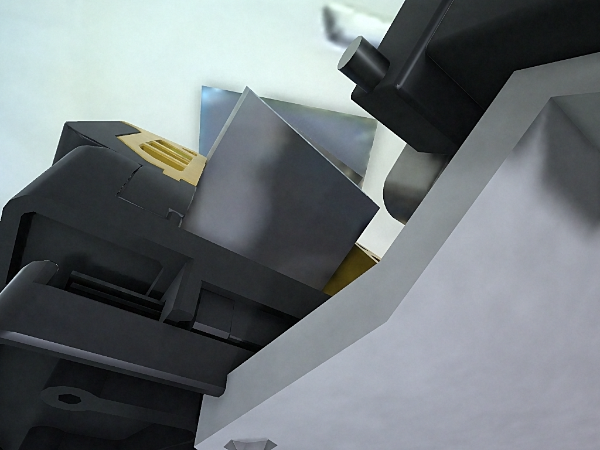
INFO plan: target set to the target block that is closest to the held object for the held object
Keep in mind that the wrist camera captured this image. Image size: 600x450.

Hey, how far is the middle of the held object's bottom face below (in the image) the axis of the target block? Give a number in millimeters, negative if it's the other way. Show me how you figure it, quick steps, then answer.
Leading end at (270, 207), target block at (280, 182)
Gap along the axis ≈ 65.3 mm
Pushed straight on, it lands at (267, 175)
Its miss has a component of 6.6 px up in the image
Scale that way ≈ 1.53 px/mm
Offset = 6.6 / 1.53 = 4.3 mm
Answer: -4.3

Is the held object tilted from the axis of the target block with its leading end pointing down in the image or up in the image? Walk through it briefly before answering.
Leading end at (270, 207)
20 mm back along its center line: (275, 226)
If it were straight, that would be at (272, 222)
The difference has a component of 4.2 px down in the image
At about 2.35 px/mm, that's 4.2 / 2.35 = 1.8 mm
Its rear end leans asin(1.8 / 20) = 5° that way, so its leading end points up in the image
Answer: up

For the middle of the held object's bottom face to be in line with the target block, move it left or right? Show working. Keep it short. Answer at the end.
Leading end at (270, 207), target block at (280, 182)
Gap along the axis ≈ 65.3 mm
Pushed straight on, it lands at (267, 175)
Its miss has a component of 12.8 px left
Scale that way ≈ 1.55 px/mm
Offset = 12.8 / 1.55 = 8.3 mm
Answer: right

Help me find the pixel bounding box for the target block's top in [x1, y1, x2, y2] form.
[189, 91, 366, 256]

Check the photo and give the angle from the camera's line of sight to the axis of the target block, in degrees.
14°

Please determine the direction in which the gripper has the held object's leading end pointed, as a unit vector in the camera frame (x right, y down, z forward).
[-0.18, -0.44, 0.88]

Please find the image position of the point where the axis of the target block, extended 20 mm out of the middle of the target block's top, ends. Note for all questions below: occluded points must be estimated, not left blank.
(282, 190)
